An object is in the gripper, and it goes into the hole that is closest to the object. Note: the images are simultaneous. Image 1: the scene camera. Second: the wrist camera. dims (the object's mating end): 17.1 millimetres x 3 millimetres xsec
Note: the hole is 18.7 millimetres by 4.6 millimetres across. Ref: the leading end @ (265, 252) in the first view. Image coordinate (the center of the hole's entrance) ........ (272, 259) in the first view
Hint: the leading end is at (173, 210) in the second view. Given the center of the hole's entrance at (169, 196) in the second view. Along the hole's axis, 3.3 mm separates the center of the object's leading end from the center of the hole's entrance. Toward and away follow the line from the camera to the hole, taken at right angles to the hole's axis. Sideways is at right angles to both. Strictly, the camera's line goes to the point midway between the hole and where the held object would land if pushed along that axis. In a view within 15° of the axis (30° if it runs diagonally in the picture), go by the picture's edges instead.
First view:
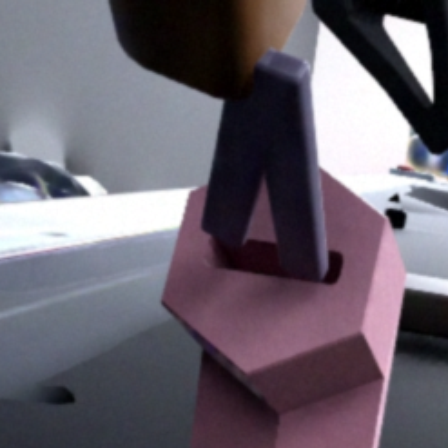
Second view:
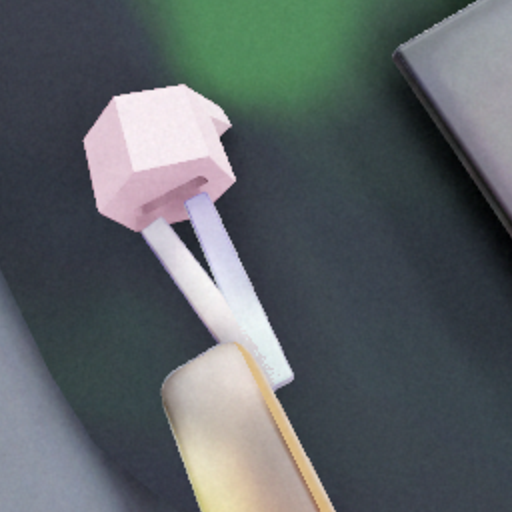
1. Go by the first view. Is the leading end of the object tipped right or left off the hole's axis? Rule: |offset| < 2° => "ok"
left
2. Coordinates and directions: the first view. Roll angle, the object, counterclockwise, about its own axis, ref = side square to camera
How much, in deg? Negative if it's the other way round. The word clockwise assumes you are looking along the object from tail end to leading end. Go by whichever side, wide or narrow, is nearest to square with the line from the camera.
-29
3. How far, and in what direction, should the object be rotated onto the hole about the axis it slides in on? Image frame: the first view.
11 degrees counterclockwise
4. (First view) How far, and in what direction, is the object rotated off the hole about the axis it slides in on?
11 degrees clockwise
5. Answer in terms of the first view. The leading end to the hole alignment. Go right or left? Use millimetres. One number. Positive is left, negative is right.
-0.4
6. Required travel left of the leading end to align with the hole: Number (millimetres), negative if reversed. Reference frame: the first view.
-0.4
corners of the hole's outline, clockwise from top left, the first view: (209, 233), (345, 252), (337, 285), (201, 265)
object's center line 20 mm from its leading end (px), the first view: (259, 171)
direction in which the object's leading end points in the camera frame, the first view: [-0.05, 0.31, 0.95]
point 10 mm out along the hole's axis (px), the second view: (181, 236)
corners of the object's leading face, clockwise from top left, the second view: (137, 225), (205, 187), (208, 194), (142, 232)
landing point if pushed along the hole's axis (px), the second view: (170, 197)
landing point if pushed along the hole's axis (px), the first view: (271, 261)
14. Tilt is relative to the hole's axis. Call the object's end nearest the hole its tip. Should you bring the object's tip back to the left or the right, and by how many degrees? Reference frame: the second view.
The right, 8°
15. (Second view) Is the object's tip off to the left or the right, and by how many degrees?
The left, 8°
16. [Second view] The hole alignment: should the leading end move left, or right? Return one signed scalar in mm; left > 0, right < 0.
0.0
